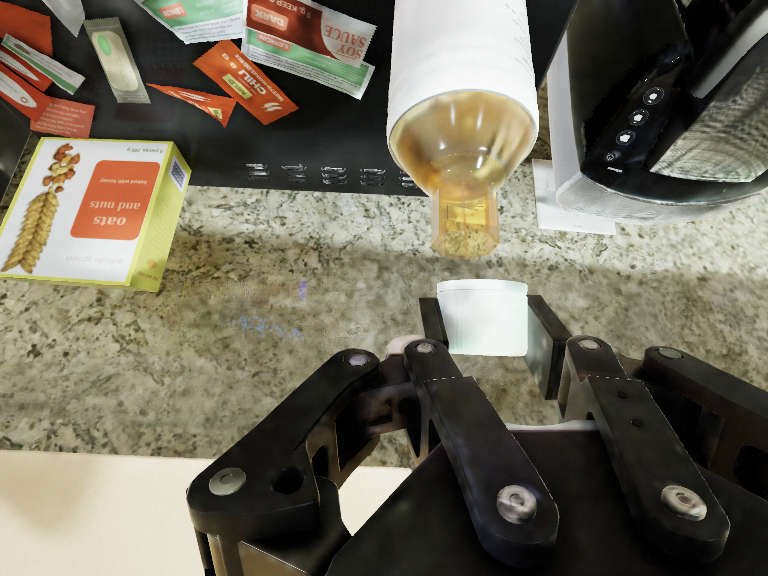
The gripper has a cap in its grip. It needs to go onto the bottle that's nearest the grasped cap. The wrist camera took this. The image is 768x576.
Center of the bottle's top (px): (464, 245)
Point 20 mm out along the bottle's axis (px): (466, 291)
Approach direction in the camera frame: [0.04, -0.92, 0.39]
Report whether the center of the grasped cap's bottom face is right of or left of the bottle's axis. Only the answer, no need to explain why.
Right
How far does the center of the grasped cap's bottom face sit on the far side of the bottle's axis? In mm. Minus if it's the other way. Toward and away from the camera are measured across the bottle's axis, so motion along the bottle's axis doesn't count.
-7.7
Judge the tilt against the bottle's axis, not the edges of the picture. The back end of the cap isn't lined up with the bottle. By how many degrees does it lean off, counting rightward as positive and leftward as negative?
-3.3°
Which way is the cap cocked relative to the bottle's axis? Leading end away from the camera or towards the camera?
Towards
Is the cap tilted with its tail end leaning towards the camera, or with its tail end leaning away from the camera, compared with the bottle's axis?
Away
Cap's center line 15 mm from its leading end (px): (480, 326)
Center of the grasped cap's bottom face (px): (481, 284)
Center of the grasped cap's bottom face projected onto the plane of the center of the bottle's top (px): (478, 234)
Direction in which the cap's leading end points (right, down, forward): [0.04, -0.99, 0.12]
